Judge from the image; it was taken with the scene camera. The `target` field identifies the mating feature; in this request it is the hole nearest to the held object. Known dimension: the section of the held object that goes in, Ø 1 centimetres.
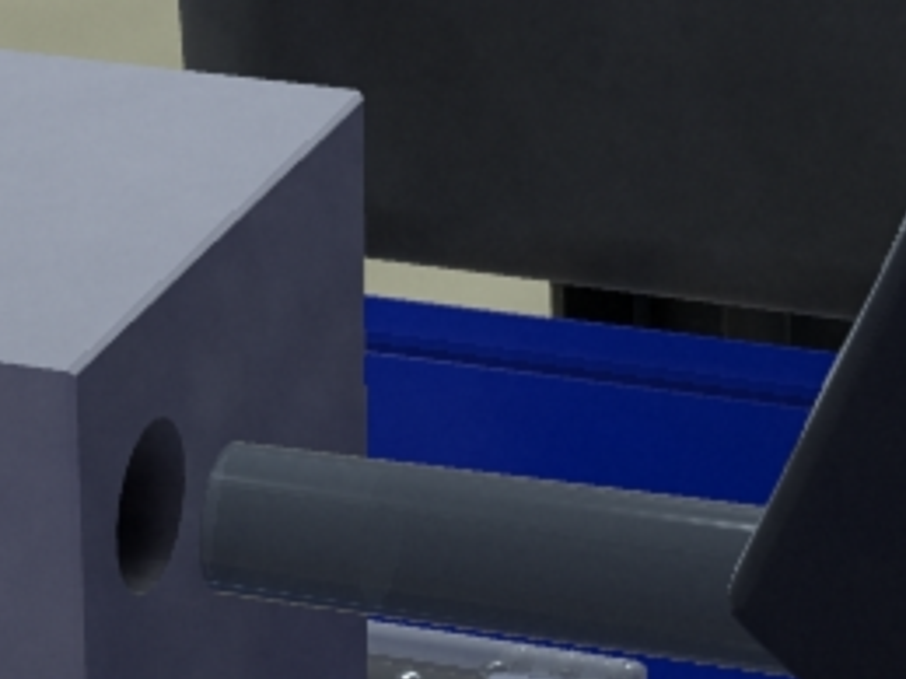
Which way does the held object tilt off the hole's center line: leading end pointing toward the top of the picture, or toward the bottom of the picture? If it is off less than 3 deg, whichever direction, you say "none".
none
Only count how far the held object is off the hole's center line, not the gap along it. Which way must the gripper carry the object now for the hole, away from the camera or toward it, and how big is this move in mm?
Toward the camera, 2 mm.
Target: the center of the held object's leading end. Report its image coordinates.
(225, 517)
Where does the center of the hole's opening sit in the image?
(151, 505)
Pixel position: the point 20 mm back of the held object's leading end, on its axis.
(519, 556)
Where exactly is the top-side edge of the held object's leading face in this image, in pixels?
(236, 441)
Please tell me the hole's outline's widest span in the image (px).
180
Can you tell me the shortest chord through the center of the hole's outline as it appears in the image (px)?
63
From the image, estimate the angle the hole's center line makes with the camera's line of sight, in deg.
69
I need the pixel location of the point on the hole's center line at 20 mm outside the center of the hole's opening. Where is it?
(441, 550)
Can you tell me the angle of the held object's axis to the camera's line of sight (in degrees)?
71
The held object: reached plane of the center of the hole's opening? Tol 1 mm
no
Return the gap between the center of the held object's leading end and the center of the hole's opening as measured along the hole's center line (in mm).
5
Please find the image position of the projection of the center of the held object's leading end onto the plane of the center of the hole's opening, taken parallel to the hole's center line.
(159, 507)
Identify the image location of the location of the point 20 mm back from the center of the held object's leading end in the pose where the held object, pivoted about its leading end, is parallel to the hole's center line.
(518, 561)
